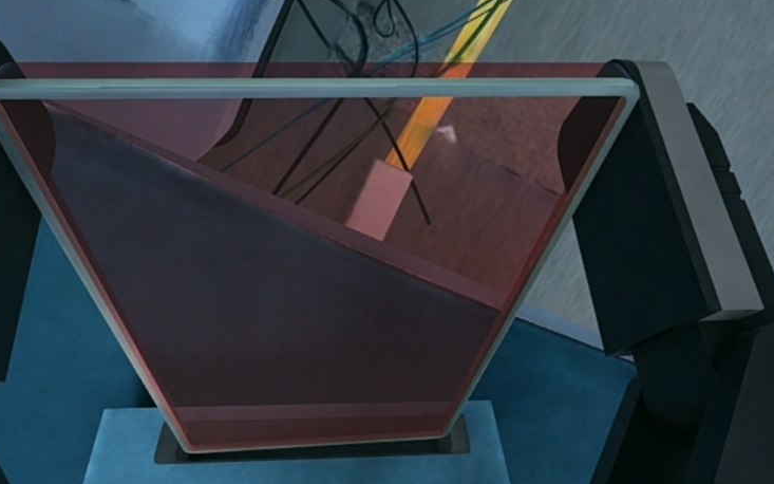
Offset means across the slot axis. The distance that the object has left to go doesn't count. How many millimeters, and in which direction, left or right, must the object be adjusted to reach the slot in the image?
1 mm, left
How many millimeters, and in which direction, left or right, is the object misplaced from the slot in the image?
1 mm, right
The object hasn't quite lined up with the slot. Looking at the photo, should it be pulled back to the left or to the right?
It should be pulled back to the left.
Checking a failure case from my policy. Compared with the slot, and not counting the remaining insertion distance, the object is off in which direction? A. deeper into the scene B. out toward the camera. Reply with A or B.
B
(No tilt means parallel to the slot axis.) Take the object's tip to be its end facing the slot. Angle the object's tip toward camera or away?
toward
